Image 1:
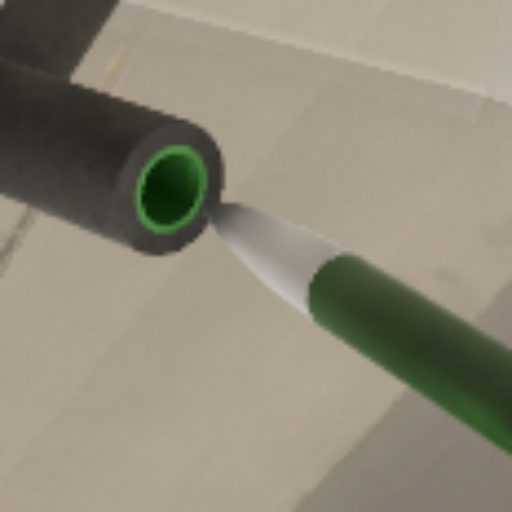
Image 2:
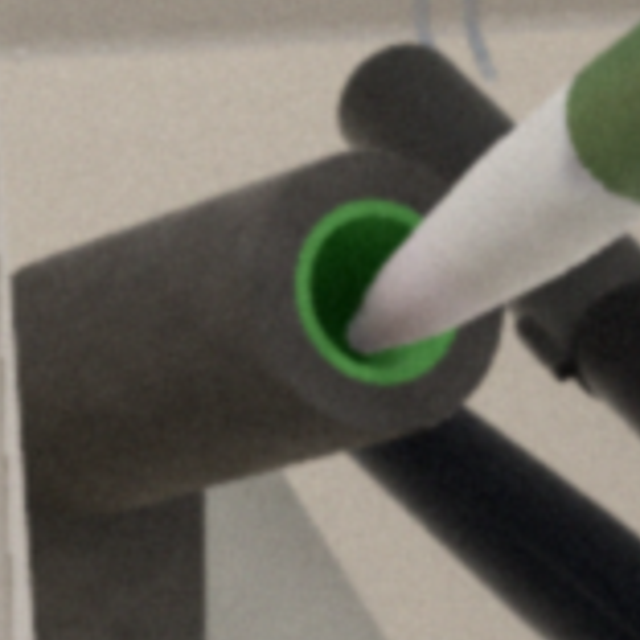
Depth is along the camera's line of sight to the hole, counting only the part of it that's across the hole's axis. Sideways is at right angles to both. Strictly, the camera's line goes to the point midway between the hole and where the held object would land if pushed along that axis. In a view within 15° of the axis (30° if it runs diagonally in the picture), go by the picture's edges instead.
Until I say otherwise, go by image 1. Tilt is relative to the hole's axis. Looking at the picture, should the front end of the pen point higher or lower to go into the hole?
lower
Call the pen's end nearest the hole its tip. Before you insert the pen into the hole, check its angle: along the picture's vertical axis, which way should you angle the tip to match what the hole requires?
Down
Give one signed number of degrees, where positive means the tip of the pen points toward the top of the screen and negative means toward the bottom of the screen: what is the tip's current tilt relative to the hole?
6
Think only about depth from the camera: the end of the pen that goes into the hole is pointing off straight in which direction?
Away from the camera
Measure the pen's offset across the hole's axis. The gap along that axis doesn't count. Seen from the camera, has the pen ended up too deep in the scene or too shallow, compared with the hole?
Too deep
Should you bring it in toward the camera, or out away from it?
In toward the camera
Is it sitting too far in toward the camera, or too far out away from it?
Too far out away from it
